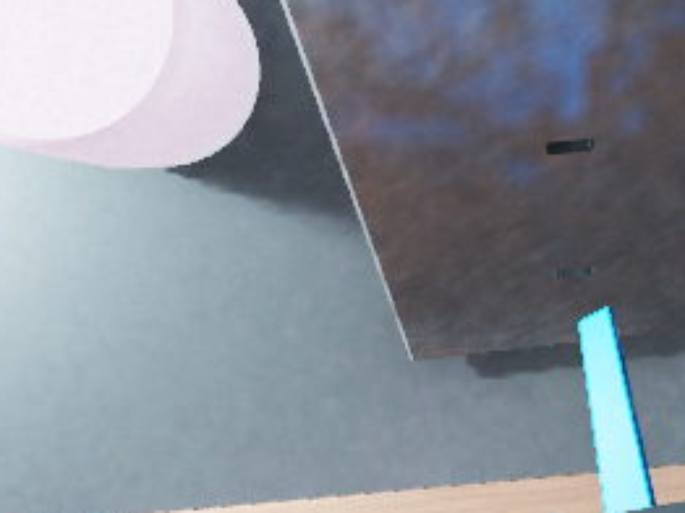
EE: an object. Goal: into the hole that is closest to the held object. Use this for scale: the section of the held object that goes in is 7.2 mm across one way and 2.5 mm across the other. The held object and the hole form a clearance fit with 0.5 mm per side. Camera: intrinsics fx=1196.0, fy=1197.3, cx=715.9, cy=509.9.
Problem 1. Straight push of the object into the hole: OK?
No. Tilt the object's tail end 6° towards the camera, pivoting on its leading end. Twist it 26° clockwise, as seen from its tail end. Move the object 3.7 mm towards the camera. Then slide it straight in.
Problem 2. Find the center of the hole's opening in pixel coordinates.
(570,146)
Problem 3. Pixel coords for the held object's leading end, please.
(595,312)
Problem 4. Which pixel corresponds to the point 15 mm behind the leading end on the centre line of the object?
(610,397)
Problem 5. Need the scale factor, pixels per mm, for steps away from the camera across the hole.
3.4
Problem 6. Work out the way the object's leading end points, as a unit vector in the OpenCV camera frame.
[-0.19, -0.97, 0.18]
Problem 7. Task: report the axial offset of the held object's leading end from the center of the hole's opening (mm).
29.7
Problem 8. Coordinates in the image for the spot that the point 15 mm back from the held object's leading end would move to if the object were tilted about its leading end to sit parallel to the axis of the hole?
(608,394)
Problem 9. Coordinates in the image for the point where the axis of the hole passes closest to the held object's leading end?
(595,302)
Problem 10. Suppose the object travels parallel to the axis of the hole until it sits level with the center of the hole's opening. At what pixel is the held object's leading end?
(570,159)
